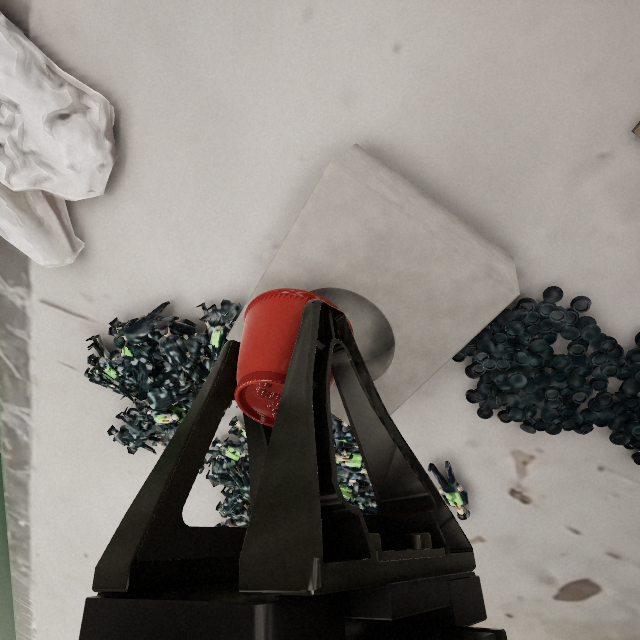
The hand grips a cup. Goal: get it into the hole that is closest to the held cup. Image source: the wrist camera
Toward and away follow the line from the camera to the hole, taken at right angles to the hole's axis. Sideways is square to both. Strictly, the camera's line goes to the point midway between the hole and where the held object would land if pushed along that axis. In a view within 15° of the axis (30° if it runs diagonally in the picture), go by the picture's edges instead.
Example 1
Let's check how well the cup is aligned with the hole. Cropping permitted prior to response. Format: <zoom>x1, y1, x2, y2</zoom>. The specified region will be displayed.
<zoom>130, 180, 460, 510</zoom>
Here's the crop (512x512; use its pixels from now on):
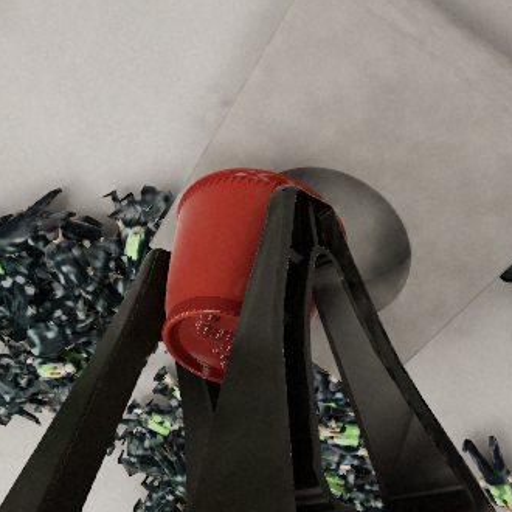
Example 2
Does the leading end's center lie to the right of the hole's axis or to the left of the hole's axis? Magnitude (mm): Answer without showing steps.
13.6 mm left
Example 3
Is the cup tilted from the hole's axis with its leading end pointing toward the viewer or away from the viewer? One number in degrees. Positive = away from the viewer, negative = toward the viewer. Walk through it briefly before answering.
Leading end at (262, 233)
30 mm back along its center line: (225, 343)
If it were straight, that would be at (206, 311)
The difference has a component of 21.8 px away from the viewer
At about 3.79 px/mm, that's 21.8 / 3.79 = 5.8 mm
Its back end leans asin(5.8 / 30) = 11° that way, so its leading end points toward the viewer
Final answer: -11
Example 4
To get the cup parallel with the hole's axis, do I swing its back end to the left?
Yes
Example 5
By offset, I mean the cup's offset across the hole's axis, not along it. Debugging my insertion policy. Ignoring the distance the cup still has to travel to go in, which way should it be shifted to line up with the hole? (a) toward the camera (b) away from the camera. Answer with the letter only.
b
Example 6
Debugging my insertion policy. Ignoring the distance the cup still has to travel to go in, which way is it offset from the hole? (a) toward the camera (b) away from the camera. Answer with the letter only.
a
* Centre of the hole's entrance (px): (321, 248)
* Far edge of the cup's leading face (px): (232, 278)
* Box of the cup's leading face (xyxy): [178, 166, 348, 289]
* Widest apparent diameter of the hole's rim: 179 px
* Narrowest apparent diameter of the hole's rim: 146 px
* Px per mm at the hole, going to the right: 4.2
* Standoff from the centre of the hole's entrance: 11.0 mm
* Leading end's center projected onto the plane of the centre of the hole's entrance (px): (278, 210)
